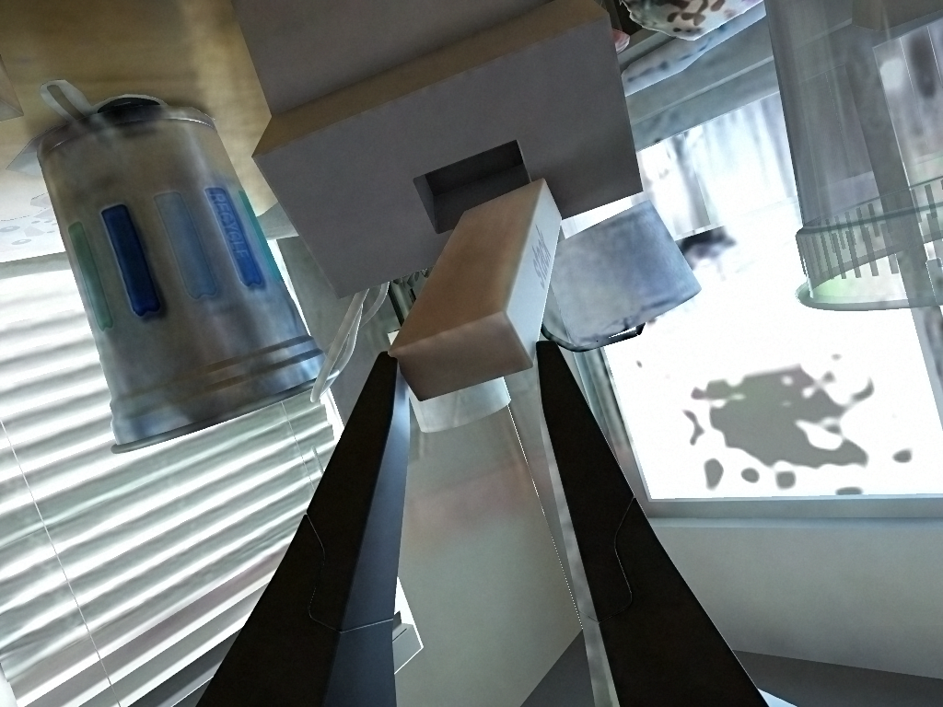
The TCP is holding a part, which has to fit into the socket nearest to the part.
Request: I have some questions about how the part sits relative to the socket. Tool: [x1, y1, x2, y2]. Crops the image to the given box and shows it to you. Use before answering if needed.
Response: [330, 50, 710, 430]
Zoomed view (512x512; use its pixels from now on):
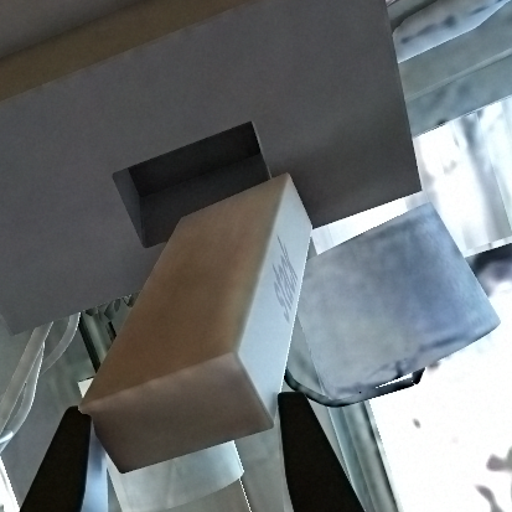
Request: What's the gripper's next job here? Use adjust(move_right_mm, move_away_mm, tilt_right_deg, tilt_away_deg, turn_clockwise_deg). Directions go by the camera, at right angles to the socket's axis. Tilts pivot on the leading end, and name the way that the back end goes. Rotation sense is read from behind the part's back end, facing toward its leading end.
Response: adjust(-8.5, -8.7, 14, 9, 8)
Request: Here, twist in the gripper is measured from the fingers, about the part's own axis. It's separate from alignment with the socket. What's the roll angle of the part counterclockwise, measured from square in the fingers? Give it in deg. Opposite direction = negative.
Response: 22
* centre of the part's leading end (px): (245, 222)
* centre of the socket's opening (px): (196, 187)
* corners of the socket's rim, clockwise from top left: (110, 174), (253, 119), (279, 200), (144, 249)
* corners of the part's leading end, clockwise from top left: (179, 217), (288, 170), (313, 227), (206, 269)
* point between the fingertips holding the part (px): (195, 404)
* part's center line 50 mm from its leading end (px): (205, 332)
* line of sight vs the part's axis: 22°
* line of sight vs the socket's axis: 25°
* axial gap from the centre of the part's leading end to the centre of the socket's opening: 4 mm
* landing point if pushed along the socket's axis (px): (243, 213)
